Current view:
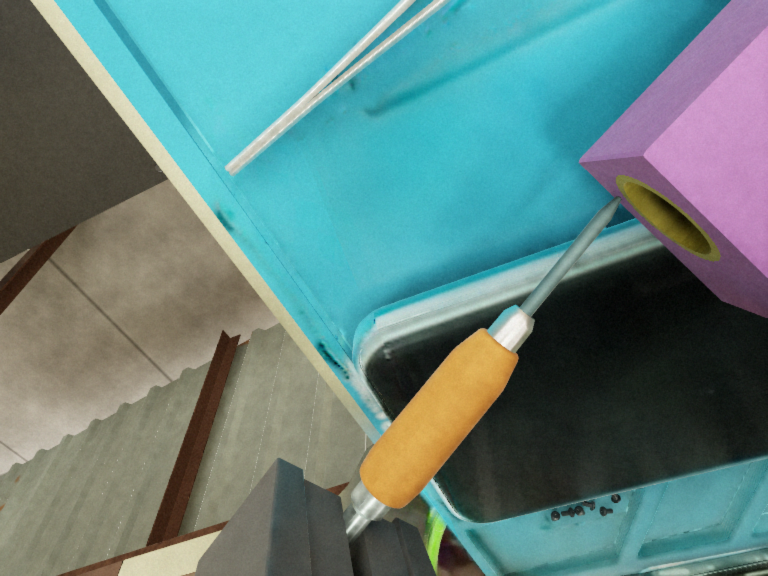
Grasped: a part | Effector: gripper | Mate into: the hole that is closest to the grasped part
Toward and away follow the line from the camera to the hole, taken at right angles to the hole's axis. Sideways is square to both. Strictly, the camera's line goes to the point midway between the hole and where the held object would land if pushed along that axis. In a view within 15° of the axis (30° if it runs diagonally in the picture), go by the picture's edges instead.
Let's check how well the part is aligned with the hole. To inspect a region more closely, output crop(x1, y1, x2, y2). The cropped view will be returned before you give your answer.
crop(420, 0, 760, 340)
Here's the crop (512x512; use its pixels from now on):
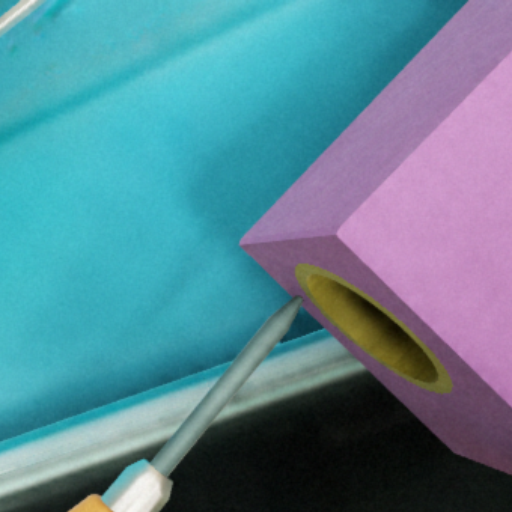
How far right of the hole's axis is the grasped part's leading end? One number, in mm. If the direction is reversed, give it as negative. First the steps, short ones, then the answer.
Leading end at (301, 296), hole at (369, 328)
Gap along the axis ≈ 0.3 mm
Pushed straight in, it lands at (303, 293)
Its miss has a component of 71.6 px left
Scale that way ≈ 12.17 px/mm
Offset = 71.6 / 12.17 = 5.9 mm
Answer: -5.9
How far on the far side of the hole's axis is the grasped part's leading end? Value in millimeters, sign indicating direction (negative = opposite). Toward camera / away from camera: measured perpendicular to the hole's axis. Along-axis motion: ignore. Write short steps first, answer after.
Leading end at (301, 296), hole at (369, 328)
Gap along the axis ≈ 0.3 mm
Pushed straight in, it lands at (303, 293)
Its miss has a component of 15.7 px away from the camera
Scale that way ≈ 2.79 px/mm
Offset = 15.7 / 2.79 = 5.6 mm
Answer: +5.6
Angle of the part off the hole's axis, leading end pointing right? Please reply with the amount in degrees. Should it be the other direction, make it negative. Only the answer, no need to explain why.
-5
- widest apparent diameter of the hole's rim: 166 px
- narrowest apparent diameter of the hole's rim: 39 px
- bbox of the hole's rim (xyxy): [306, 274, 438, 383]
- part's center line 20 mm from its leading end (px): (156, 472)
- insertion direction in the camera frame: [0.67, -0.72, -0.17]
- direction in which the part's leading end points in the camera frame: [0.59, -0.78, -0.17]
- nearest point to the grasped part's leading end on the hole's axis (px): (367, 331)
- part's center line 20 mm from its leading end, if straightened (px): (141, 458)
